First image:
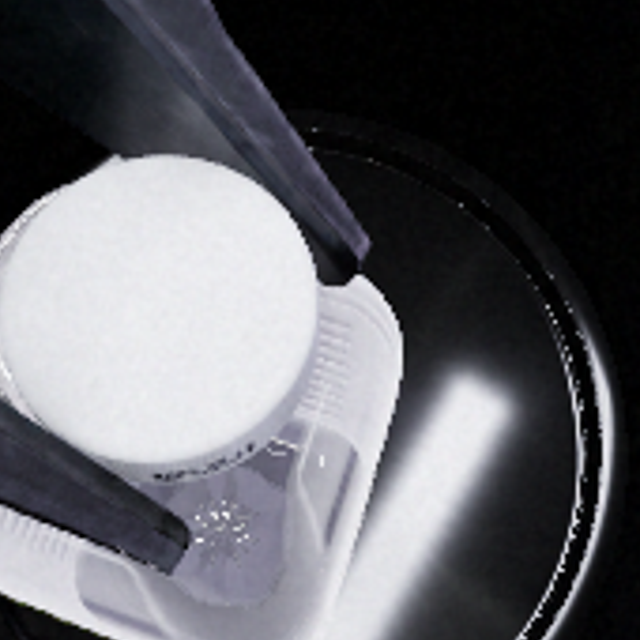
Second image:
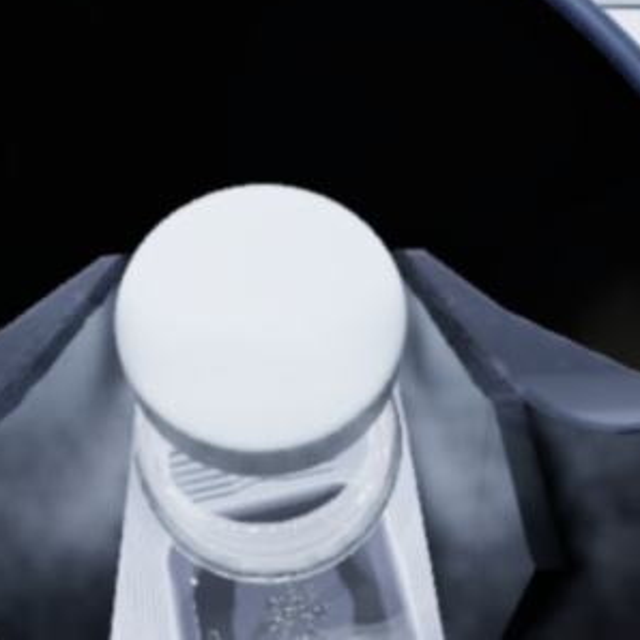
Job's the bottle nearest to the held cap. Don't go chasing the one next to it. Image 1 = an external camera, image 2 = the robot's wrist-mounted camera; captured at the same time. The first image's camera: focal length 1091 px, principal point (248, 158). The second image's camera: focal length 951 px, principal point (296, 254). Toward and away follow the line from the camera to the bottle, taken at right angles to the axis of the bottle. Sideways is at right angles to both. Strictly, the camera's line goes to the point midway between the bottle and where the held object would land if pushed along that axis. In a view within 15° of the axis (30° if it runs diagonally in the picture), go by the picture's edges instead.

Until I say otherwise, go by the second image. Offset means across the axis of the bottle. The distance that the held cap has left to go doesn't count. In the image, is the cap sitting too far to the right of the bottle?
Yes
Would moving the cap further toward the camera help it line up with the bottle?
Yes
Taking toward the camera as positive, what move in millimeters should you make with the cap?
10.0 mm
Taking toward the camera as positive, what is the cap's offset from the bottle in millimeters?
-10.0 mm
